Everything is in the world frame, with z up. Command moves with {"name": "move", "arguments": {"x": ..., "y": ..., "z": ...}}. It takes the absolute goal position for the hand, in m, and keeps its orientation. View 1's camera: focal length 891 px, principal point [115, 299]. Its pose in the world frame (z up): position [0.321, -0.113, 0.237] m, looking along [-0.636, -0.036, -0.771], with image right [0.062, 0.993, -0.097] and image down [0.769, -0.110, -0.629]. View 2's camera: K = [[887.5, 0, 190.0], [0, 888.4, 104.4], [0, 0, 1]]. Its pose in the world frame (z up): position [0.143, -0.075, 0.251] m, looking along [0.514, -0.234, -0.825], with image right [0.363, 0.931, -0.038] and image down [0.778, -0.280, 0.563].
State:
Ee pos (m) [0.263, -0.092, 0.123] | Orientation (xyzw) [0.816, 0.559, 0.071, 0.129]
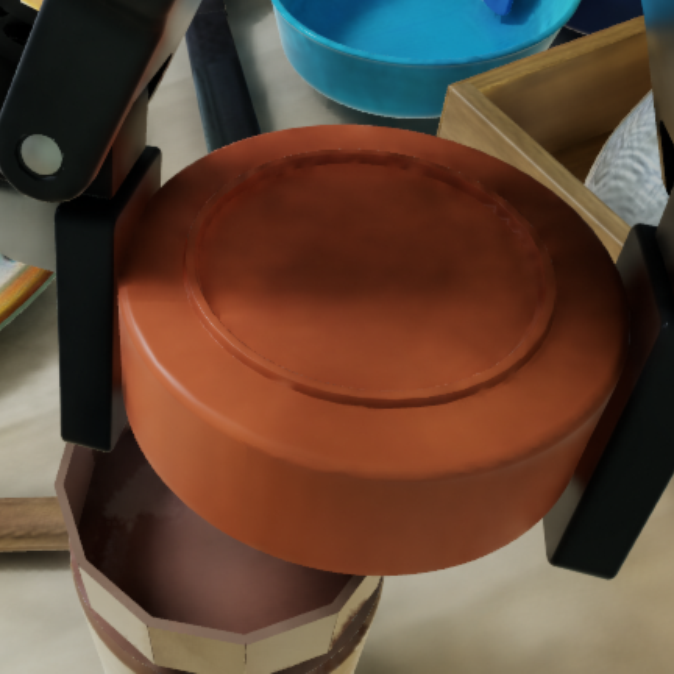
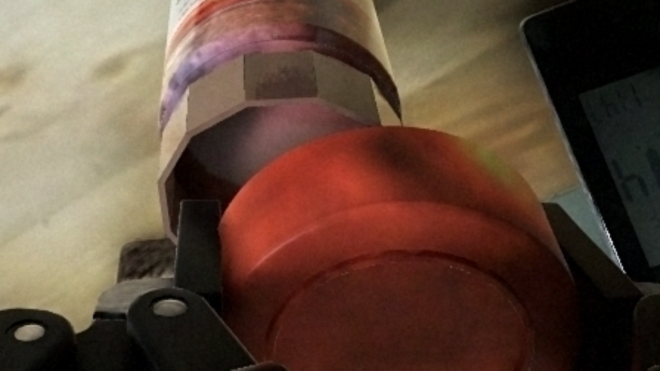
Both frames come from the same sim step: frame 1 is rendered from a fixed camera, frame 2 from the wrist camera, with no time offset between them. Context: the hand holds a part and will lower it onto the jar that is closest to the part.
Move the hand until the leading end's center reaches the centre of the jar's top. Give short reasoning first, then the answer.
Now at [0.263, -0.092, 0.123]
Move by [0.000, -0.016, -0.023]
x: 0.263 + 0.000 = 0.263
y: -0.092 - 0.016 = -0.108
z: 0.123 - 0.023 = 0.100
=> {"name": "move", "arguments": {"x": 0.263, "y": -0.108, "z": 0.100}}
